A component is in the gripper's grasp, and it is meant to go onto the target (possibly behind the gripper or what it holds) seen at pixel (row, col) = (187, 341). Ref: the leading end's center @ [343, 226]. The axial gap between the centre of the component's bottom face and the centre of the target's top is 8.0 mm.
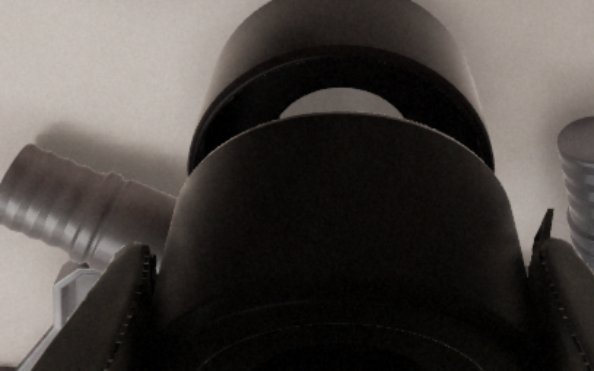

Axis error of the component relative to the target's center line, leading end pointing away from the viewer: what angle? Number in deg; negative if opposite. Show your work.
If it were straight, the component would be seen about 42° from end-on
It's seen about 54° from end-on
Its rear end leans 54 - 42 = 12° away from the viewer, so its leading end points toward the viewer
Answer: -12
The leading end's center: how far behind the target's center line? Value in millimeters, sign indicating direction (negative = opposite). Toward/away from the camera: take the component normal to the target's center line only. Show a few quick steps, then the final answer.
Leading end at [343, 226], target at [341, 187]
Gap along the axis ≈ 8.0 mm
Pushed straight on, it lands at [343, 186]
Its miss has a component of 0.5 px toward the viewer
Scale that way ≈ 5.73 px/mm
Offset = 0.5 / 5.73 = 0.1 mm
Answer: -0.1
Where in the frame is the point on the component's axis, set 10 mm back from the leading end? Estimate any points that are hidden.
[342, 298]
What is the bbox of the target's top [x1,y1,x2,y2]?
[187, 49, 495, 307]
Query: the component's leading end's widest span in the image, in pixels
336
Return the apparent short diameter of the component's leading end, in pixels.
215
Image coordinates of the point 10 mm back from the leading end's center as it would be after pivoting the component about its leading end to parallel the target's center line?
[343, 286]
